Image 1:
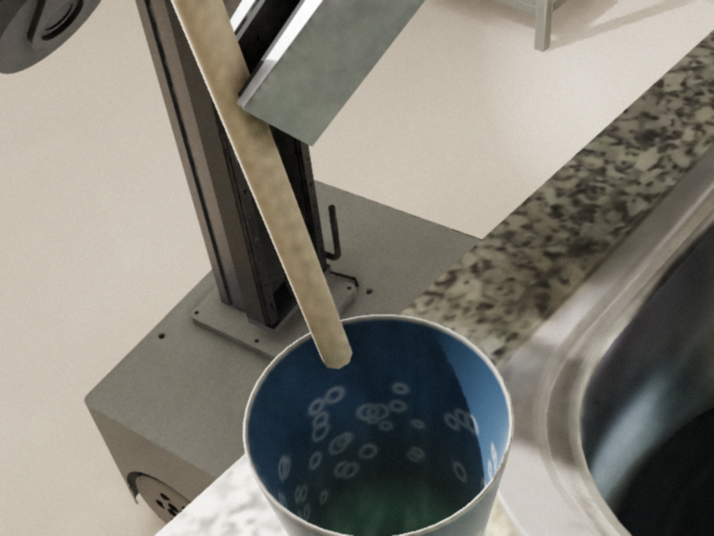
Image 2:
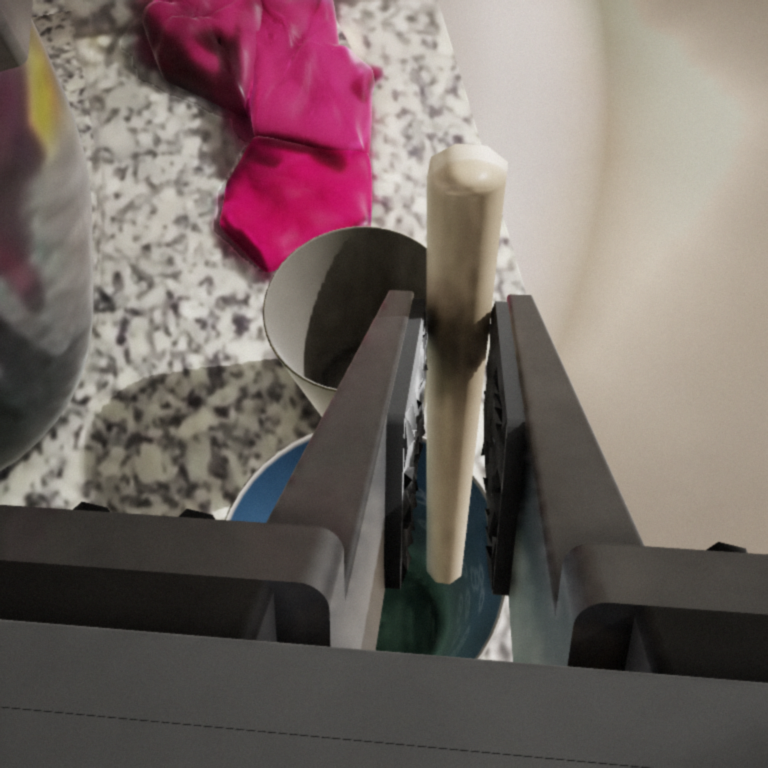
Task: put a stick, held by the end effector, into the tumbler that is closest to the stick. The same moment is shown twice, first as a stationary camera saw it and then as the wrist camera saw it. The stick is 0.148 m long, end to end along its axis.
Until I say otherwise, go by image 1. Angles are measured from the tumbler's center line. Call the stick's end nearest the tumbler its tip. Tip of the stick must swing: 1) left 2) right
1
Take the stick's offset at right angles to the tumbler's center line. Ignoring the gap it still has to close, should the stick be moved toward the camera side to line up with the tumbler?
Yes
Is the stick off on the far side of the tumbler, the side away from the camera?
Yes
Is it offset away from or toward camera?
Away
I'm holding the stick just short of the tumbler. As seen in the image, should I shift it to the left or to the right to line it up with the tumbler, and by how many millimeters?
To the right, 11 mm
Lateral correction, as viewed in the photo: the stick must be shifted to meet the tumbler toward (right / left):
Right
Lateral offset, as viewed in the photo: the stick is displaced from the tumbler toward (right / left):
Left
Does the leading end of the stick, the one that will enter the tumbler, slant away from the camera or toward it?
away
